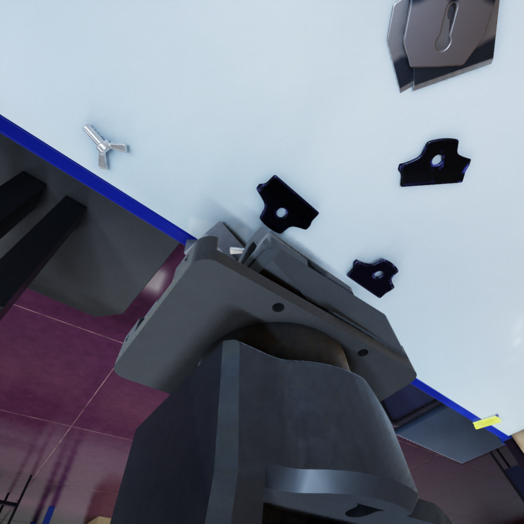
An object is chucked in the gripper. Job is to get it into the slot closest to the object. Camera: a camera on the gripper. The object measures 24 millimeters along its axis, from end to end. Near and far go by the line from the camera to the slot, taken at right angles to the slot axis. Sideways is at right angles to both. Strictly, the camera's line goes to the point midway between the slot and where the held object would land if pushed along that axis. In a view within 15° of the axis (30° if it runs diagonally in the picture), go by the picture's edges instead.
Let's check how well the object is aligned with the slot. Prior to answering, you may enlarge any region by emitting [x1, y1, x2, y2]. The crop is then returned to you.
[180, 220, 280, 320]
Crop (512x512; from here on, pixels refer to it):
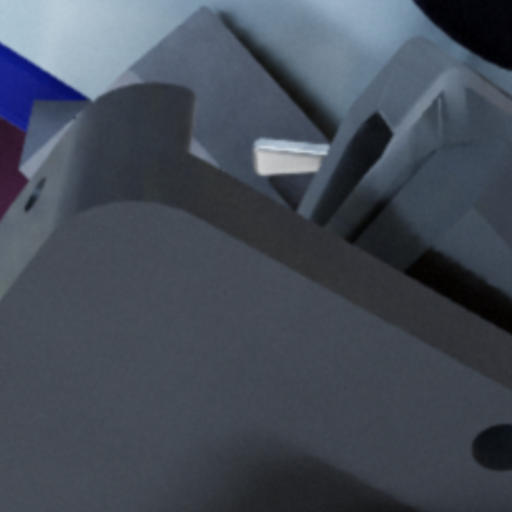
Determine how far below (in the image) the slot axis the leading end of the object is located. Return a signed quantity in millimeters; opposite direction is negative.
-4.2
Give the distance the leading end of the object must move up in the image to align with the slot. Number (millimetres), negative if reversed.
-4.2
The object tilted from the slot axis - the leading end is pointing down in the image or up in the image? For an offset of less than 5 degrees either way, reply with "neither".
Down
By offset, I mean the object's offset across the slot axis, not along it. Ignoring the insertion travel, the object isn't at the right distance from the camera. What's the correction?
Move it farther from the camera.
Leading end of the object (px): [315, 209]
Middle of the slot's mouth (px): [341, 231]
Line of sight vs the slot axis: 50 degrees
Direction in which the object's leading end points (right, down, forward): [-0.60, 0.55, 0.58]
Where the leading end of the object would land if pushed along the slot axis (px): [303, 219]
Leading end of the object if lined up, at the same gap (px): [354, 221]
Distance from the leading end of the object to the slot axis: 6.5 mm
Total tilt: 7 degrees
